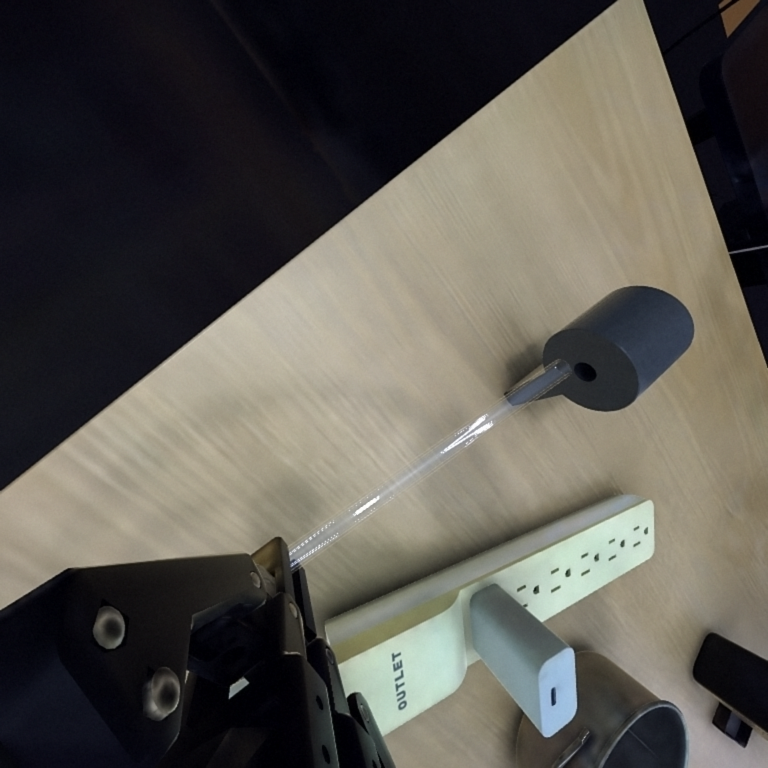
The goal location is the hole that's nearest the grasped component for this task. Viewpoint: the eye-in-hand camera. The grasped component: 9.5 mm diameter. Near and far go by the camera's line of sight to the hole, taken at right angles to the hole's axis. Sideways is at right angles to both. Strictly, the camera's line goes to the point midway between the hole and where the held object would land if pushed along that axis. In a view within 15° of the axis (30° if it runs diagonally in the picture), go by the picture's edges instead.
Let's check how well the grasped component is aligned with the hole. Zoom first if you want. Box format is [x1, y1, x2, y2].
[520, 290, 630, 400]
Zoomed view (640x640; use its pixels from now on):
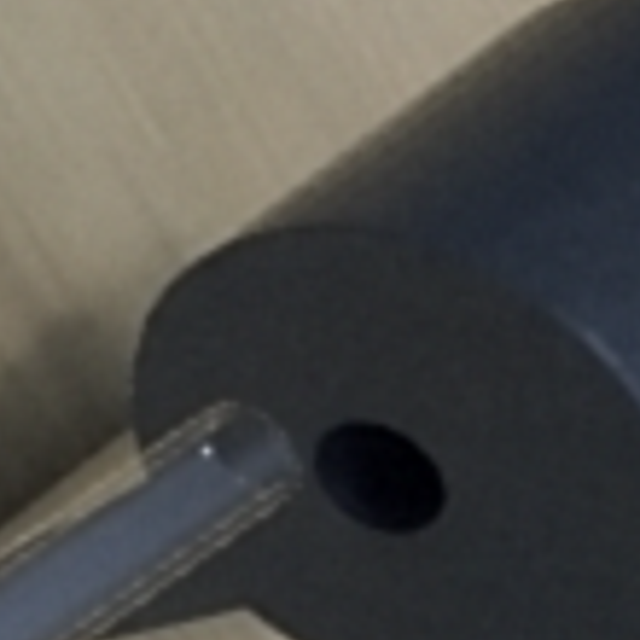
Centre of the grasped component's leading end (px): (251, 450)
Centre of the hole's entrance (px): (377, 478)
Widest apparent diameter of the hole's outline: 143 px
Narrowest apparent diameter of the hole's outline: 98 px
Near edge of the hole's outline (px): (419, 445)
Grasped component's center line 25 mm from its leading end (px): (29, 606)
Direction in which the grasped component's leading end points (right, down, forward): [0.83, -0.52, 0.20]
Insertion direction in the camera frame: [0.79, -0.52, 0.31]
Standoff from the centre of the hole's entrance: 5.0 mm
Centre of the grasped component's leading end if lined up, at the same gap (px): (341, 509)
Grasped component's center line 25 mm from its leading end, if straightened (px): (56, 607)
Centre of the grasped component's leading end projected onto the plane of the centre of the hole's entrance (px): (287, 420)

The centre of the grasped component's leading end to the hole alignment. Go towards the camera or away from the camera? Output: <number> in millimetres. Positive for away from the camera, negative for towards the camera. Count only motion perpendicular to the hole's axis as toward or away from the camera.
-1.9

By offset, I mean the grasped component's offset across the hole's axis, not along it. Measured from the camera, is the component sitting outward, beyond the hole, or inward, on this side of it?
Outward

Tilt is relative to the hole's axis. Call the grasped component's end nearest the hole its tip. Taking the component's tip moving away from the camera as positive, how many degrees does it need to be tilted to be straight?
6.2°

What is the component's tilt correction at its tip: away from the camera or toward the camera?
The tip needs 6.2° away from the camera.

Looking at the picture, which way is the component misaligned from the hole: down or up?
Up

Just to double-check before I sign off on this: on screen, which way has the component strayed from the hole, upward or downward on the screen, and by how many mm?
Upward, 8.1 mm
